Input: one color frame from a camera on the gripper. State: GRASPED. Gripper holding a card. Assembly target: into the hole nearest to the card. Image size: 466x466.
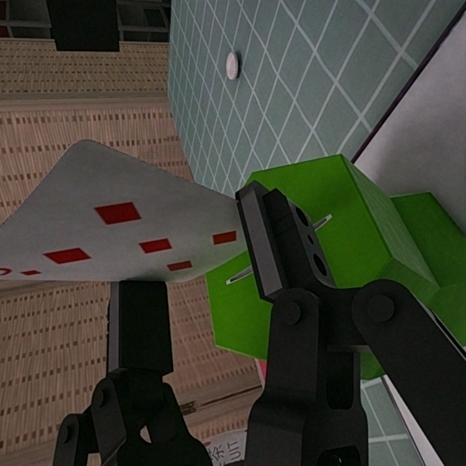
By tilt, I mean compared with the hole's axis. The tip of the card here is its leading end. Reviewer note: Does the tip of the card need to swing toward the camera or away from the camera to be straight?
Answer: The tip needs to swing 14° toward the camera.
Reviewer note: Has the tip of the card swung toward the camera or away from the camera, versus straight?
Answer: The tip has swung 14° away from the camera.
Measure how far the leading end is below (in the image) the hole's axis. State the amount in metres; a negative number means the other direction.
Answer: +0.007
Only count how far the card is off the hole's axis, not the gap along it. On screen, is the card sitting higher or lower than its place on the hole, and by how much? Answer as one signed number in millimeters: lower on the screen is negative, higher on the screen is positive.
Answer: -7 mm
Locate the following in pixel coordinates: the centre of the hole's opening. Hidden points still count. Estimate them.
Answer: (274, 254)
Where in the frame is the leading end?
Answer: (233, 256)
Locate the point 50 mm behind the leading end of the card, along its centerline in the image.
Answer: (136, 241)
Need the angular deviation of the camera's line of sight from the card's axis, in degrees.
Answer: 34 degrees
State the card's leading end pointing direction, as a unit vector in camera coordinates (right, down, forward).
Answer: [0.56, 0.14, 0.82]
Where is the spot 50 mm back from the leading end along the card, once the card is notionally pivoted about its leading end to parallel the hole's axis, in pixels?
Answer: (121, 213)
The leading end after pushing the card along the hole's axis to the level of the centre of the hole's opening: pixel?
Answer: (270, 270)
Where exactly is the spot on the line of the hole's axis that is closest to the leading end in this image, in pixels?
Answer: (237, 238)
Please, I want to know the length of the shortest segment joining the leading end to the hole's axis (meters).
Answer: 0.007 m
